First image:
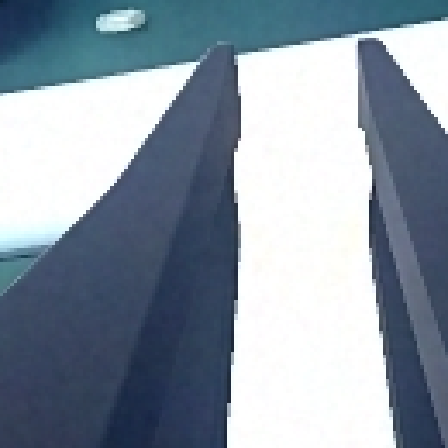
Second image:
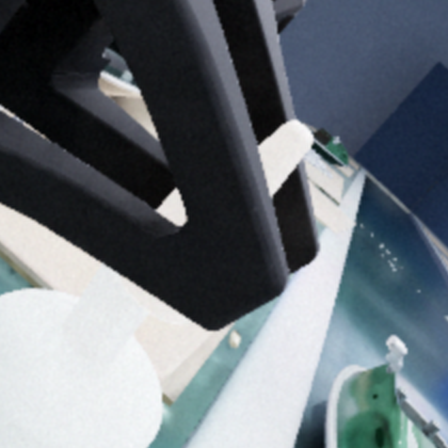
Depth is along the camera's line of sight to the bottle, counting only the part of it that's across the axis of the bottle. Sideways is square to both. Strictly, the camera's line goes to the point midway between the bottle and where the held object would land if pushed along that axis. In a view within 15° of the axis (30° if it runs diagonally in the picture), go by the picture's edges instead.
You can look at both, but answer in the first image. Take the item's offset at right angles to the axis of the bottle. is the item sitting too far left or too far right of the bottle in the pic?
too far right
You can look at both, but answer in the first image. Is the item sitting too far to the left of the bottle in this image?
No
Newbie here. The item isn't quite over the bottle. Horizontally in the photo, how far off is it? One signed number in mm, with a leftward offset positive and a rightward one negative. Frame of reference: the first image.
-6.6 mm
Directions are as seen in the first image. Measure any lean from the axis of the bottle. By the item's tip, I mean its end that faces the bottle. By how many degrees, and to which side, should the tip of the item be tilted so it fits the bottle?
9.3° to the right
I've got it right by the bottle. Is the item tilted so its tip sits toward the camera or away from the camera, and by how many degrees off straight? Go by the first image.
Tip toward the camera, 2.0°
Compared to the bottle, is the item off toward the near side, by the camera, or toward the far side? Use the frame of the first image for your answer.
Toward the far side, 2.5 mm.
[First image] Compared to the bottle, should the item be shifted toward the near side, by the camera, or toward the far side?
Toward the near side, 2.5 mm.
